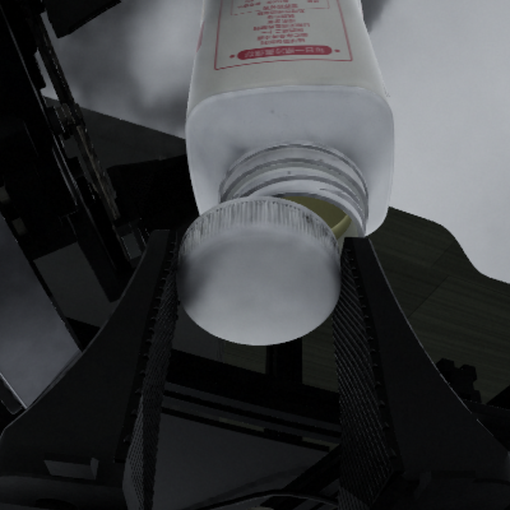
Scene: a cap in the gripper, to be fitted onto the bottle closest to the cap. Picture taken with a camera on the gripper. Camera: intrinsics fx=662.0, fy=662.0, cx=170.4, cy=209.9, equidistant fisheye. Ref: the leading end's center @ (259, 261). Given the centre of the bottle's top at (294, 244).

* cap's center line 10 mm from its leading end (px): (258, 289)
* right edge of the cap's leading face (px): (339, 259)
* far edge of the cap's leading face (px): (260, 317)
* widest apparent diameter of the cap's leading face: 160 px
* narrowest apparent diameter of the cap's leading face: 121 px
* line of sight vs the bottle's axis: 46°
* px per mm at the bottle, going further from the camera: 2.8
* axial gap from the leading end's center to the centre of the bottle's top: 5.5 mm
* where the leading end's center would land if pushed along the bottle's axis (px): (259, 244)

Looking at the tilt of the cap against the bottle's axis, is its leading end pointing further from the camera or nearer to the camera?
further

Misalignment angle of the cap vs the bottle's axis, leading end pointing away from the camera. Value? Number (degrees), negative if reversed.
+6
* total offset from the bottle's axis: 8.9 mm
